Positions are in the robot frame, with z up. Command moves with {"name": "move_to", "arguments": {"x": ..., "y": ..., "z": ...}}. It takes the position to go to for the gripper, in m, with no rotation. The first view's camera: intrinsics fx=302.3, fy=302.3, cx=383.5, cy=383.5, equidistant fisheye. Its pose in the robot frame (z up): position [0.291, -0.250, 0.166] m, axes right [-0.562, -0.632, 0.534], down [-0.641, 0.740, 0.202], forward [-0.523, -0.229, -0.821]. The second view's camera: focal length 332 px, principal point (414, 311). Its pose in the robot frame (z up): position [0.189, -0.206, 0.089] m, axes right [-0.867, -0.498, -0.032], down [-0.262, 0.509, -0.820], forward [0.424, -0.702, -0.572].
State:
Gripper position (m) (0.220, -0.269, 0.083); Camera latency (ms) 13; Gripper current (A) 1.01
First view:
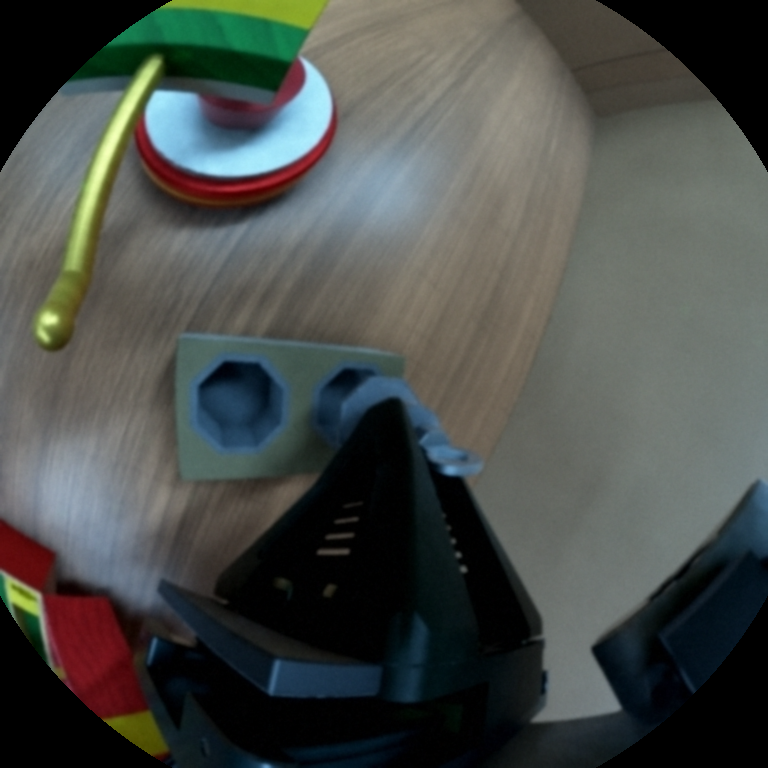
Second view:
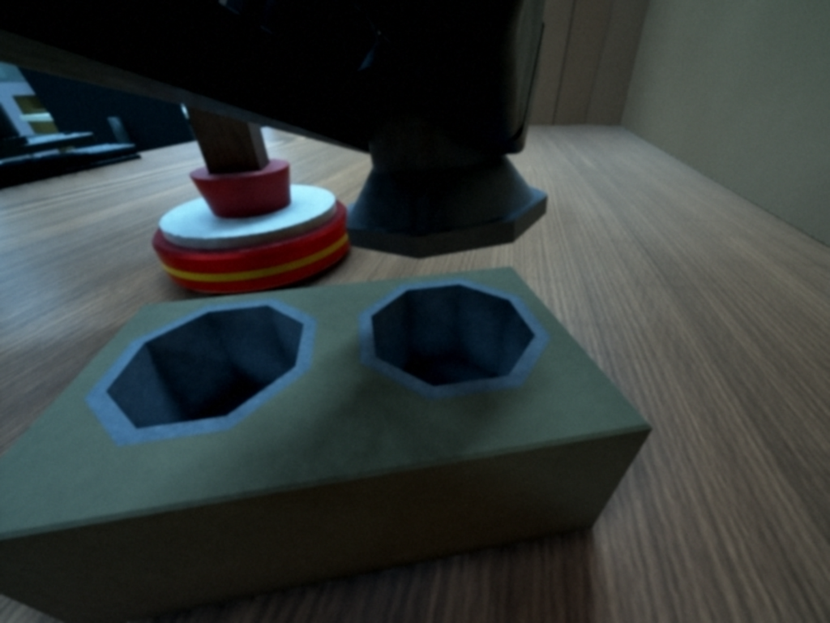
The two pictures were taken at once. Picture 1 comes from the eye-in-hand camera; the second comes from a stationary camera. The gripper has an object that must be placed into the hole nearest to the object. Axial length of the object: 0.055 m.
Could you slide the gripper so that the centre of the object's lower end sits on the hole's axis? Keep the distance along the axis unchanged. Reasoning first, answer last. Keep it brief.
Now at (0.220, -0.269, 0.083)
Move by (-0.002, -0.001, 0.000)
x: 0.220 - 0.002 = 0.218
y: -0.269 - 0.001 = -0.270
z: 0.083 + 0.000 = 0.083
Answer: {"name": "move_to", "arguments": {"x": 0.218, "y": -0.270, "z": 0.083}}

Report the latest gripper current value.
1.01 A

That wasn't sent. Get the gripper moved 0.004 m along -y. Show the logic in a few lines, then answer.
Now at (0.220, -0.269, 0.083)
Move by (0.000, -0.004, 0.000)
x: 0.220 + 0.000 = 0.220
y: -0.269 - 0.004 = -0.273
z: 0.083 + 0.000 = 0.083
Answer: {"name": "move_to", "arguments": {"x": 0.220, "y": -0.273, "z": 0.083}}
